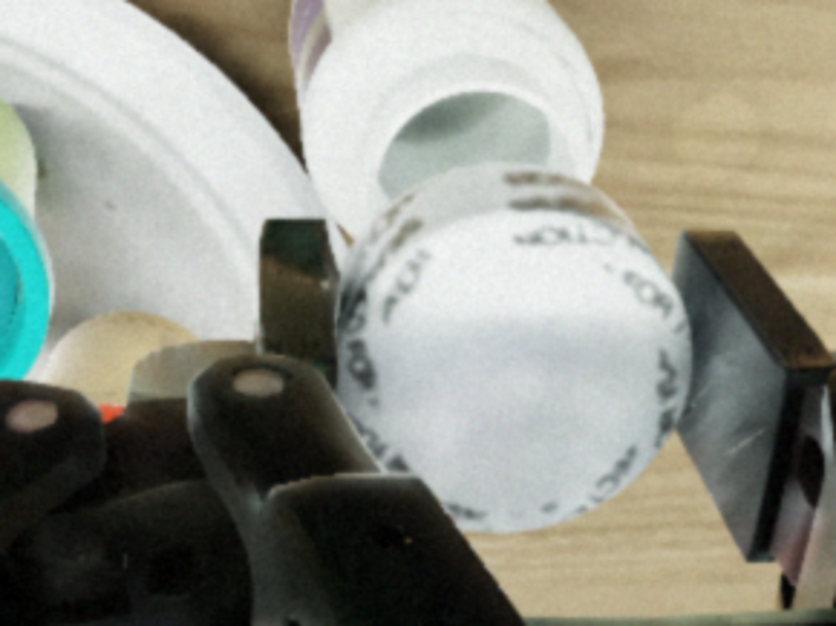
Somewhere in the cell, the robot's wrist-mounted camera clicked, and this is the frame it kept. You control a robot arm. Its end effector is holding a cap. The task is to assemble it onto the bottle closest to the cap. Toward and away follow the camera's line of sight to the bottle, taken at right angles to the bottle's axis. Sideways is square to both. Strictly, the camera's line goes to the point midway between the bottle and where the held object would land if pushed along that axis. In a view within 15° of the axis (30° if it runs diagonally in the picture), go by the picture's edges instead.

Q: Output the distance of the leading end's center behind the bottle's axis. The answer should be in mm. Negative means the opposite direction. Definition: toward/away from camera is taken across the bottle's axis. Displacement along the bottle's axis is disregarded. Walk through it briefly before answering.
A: Leading end at (491, 311), bottle at (477, 187)
Gap along the axis ≈ 37.8 mm
Pushed straight on, it lands at (448, 185)
Its miss has a component of 11.5 px toward the viewer
Scale that way ≈ 6.6 px/mm
Offset = 11.5 / 6.6 = 1.7 mm
=> -1.7
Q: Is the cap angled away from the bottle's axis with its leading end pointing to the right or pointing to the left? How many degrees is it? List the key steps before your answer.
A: Leading end at (491, 311)
10 mm back along its center line: (506, 350)
If it were straight, that would be at (506, 353)
The difference has a component of 0.9 px to the right
At about 9.08 px/mm, that's 0.9 / 9.08 = 0.1 mm
Its back end leans asin(0.1 / 10) = 1° that way, so its leading end points to the left
=> left, 1 deg
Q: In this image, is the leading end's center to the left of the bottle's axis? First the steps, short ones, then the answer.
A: Leading end at (491, 311), bottle at (477, 187)
Gap along the axis ≈ 37.8 mm
Pushed straight on, it lands at (448, 185)
Its miss has a component of 26.3 px to the left
Scale that way ≈ 7.22 px/mm
Offset = 26.3 / 7.22 = 3.6 mm
=> yes
